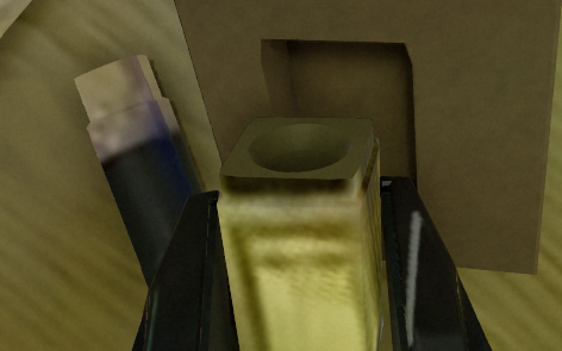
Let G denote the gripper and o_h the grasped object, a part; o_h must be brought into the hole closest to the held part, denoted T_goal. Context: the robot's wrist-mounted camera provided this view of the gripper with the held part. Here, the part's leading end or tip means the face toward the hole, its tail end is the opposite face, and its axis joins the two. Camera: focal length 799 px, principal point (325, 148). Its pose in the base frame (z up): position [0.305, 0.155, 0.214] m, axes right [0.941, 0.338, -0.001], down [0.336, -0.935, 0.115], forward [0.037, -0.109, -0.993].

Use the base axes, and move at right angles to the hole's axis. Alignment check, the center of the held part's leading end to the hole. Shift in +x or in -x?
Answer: -x

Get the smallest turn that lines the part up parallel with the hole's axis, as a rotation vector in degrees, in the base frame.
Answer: [16, 1, 1]

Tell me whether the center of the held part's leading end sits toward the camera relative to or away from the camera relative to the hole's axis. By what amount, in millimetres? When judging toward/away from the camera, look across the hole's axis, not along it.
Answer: away, 11.1 mm

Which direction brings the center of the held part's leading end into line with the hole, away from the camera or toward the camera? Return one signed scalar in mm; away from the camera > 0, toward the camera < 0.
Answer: -11.1

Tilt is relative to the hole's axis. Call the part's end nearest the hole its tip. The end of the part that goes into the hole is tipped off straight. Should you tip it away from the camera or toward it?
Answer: toward

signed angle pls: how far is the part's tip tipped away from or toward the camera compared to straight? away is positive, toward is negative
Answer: +16°

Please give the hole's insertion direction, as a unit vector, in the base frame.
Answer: [0.00, 0.64, -0.77]

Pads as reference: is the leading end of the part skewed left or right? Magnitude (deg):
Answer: right, 12°
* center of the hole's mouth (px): (345, 142)
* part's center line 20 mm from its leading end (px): (299, 292)
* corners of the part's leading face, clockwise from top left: (249, 115), (379, 117), (386, 313), (273, 306)
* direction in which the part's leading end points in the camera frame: [0.17, -0.47, 0.86]
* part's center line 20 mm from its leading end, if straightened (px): (293, 315)
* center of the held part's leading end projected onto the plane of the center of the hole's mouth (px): (332, 183)
